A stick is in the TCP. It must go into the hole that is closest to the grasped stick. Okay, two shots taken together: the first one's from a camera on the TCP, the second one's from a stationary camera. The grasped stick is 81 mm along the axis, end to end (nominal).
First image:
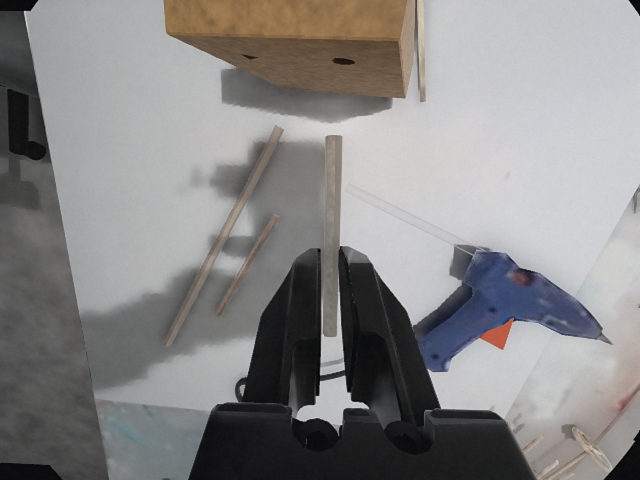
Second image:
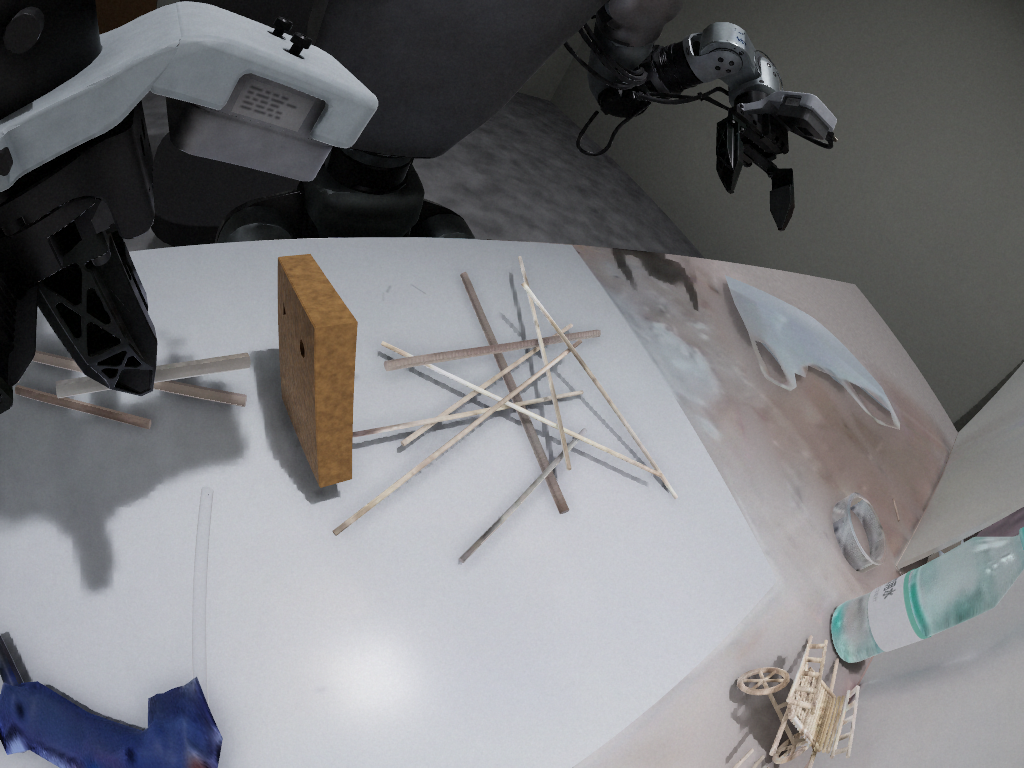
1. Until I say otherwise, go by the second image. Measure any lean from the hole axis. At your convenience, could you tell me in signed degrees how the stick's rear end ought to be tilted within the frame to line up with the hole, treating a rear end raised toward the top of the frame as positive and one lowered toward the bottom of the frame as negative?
-3°
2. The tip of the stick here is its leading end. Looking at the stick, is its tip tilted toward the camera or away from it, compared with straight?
away
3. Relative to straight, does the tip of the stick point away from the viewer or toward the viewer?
away
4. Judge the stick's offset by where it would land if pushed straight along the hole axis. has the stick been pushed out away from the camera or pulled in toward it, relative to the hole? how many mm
pushed out away from the camera, 1.1 mm
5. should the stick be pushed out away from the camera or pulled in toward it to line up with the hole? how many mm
pulled in toward the camera, 1.1 mm
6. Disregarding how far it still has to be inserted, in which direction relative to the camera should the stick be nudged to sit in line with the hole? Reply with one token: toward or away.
toward
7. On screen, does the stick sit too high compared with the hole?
No
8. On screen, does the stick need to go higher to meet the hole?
Yes
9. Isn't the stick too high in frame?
No
